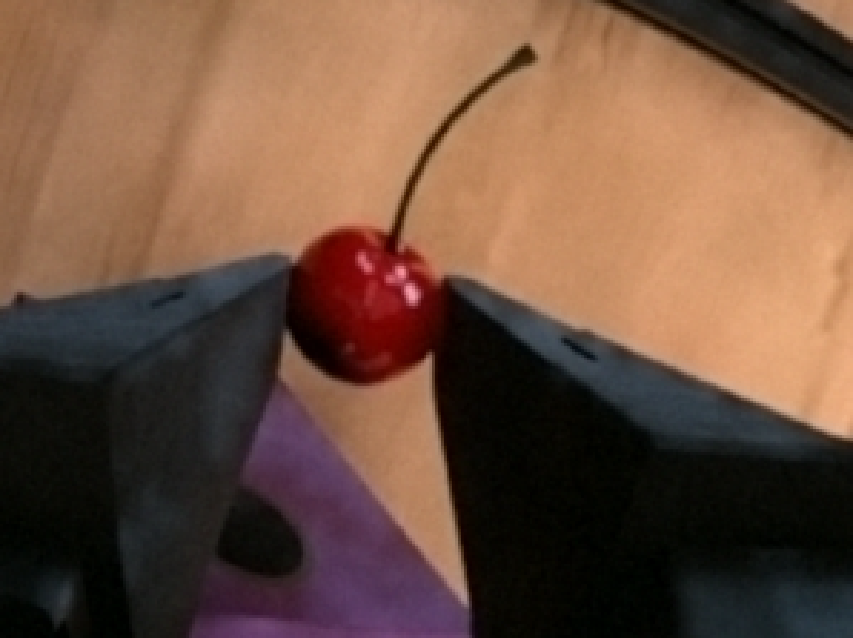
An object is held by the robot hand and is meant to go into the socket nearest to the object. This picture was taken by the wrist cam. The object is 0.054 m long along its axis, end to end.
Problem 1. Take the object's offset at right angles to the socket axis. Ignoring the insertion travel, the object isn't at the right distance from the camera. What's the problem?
It's too close to the camera.
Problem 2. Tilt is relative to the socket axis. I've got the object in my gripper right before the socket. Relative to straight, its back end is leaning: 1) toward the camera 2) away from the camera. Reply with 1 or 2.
1
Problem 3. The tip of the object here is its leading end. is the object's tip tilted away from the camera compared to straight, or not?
yes
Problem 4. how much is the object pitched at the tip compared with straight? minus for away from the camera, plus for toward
-9°
